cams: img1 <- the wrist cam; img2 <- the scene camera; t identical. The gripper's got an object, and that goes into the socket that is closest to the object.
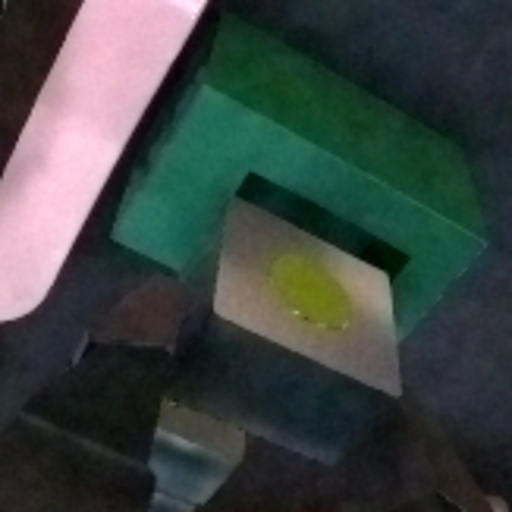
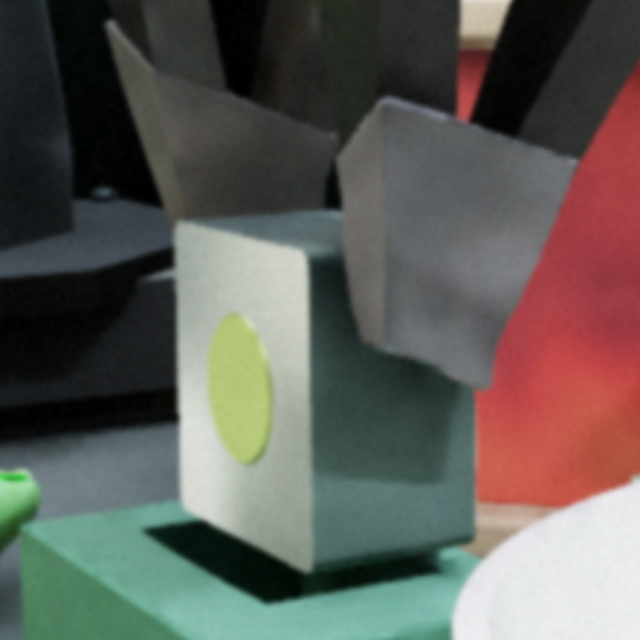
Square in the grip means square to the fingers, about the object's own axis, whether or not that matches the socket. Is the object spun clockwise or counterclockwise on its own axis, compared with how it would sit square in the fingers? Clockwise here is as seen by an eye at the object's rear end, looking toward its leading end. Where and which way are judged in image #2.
counterclockwise
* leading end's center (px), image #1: (284, 271)
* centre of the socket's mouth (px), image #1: (304, 254)
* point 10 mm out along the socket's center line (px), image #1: (303, 283)
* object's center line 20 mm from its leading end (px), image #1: (281, 334)
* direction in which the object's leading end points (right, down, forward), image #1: [0.01, -0.59, 0.81]
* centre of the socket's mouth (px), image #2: (285, 550)
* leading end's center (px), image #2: (323, 527)
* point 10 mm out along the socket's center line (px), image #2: (284, 470)
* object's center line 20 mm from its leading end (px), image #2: (321, 367)
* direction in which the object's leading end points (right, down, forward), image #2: [0.00, 0.99, 0.11]
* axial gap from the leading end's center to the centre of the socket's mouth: 3 mm
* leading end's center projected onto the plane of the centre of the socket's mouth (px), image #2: (324, 548)
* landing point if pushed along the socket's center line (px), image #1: (284, 263)
